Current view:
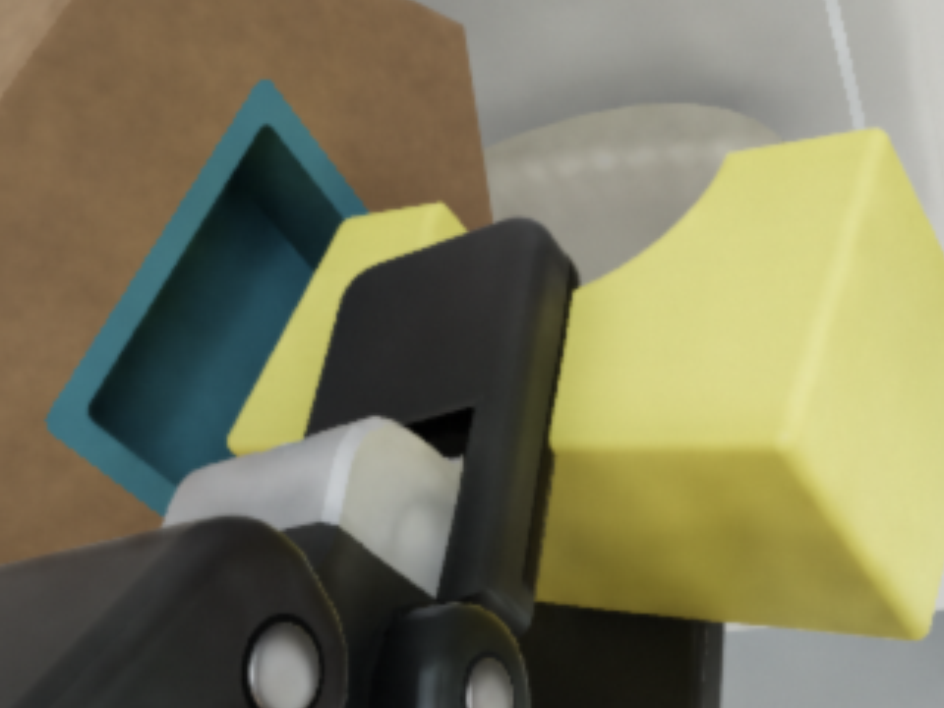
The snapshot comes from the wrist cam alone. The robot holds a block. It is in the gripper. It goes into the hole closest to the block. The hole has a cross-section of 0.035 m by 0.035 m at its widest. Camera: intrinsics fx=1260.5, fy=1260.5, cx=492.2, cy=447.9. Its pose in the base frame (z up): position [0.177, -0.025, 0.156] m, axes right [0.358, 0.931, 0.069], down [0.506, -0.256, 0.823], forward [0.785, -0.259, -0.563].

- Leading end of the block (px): [370, 408]
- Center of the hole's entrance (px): [277, 359]
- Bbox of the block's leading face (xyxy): [218, 214, 491, 592]
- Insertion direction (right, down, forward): [-0.81, -0.19, 0.55]
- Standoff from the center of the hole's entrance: 6.7 mm
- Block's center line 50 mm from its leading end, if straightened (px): [806, 507]
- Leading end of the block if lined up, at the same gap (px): [323, 369]
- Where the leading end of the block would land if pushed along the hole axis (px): [325, 397]

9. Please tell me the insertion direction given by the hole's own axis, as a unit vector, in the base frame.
[0.04, -0.85, -0.52]

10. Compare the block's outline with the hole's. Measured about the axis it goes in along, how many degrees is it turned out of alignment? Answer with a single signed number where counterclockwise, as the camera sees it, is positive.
-3 degrees

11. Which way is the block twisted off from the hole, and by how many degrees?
Clockwise, 3°

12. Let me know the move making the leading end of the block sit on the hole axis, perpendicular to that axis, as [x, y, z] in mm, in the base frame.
[-9.2, -1.0, 0.8]

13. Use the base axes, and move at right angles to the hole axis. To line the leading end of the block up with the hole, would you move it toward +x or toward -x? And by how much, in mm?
-x, 9.2 mm

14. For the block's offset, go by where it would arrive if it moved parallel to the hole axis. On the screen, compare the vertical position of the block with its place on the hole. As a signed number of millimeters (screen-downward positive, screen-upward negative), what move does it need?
-2.9 mm

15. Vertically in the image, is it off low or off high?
Low

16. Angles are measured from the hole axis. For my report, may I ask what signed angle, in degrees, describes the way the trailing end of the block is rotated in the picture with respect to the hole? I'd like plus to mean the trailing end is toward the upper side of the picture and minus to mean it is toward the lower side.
+10°

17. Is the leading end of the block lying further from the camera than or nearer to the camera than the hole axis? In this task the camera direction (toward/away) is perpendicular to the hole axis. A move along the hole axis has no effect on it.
Further

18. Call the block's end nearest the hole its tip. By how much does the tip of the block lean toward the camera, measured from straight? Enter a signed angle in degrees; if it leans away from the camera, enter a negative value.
-7°

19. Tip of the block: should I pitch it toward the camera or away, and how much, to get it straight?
Toward, 7°
